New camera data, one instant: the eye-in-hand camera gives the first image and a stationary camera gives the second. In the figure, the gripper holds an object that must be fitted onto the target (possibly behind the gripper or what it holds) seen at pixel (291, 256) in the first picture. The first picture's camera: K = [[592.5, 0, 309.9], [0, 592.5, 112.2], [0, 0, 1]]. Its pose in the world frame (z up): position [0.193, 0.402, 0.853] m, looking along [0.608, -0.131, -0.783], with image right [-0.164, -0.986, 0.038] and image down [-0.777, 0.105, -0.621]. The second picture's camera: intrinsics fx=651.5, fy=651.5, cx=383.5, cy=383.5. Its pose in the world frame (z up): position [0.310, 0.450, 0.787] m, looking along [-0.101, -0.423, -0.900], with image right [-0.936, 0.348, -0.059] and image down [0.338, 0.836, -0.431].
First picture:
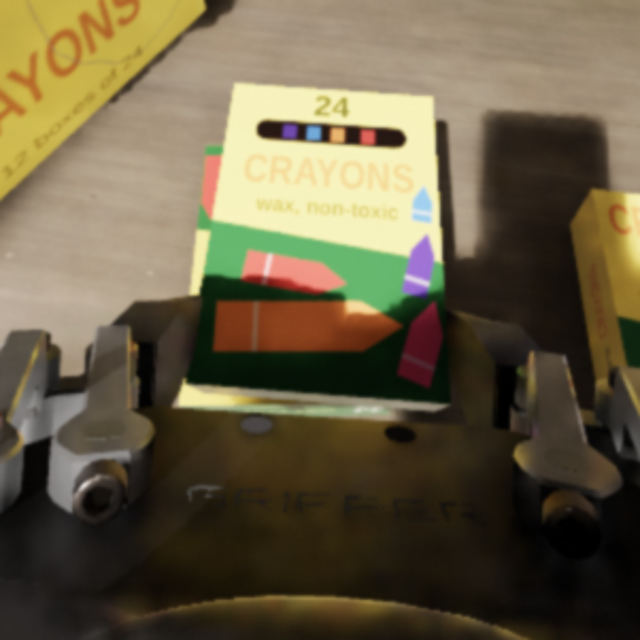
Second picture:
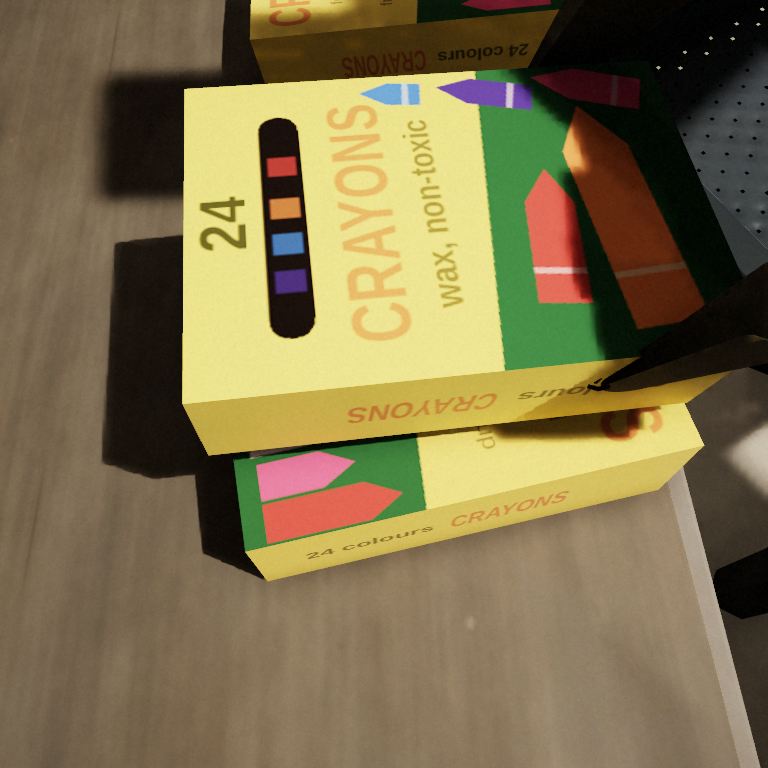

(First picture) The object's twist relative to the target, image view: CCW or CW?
CW

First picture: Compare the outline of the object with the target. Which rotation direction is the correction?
Counterclockwise

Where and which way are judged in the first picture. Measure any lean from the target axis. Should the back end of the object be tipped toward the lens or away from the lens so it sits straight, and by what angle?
Away from the lens, 5°

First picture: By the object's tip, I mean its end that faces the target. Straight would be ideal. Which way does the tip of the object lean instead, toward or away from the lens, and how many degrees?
Away from the lens, 5°
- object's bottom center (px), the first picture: (326, 247)
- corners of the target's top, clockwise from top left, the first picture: (205, 144), (376, 145), (405, 403), (176, 406)
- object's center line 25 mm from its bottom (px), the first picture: (330, 217)
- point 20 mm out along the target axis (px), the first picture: (292, 229)
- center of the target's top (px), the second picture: (435, 353)
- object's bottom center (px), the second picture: (428, 283)
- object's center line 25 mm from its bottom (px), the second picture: (442, 205)
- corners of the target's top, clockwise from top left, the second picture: (209, 274), (588, 194), (705, 447), (242, 554)
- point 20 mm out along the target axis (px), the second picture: (436, 304)
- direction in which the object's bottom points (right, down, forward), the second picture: [-0.03, 0.43, 0.90]
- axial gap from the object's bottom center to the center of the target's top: 10 mm
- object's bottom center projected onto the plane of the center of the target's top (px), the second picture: (428, 308)
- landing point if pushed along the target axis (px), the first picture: (325, 259)

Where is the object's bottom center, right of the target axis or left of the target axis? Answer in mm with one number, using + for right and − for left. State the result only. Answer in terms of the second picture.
-2
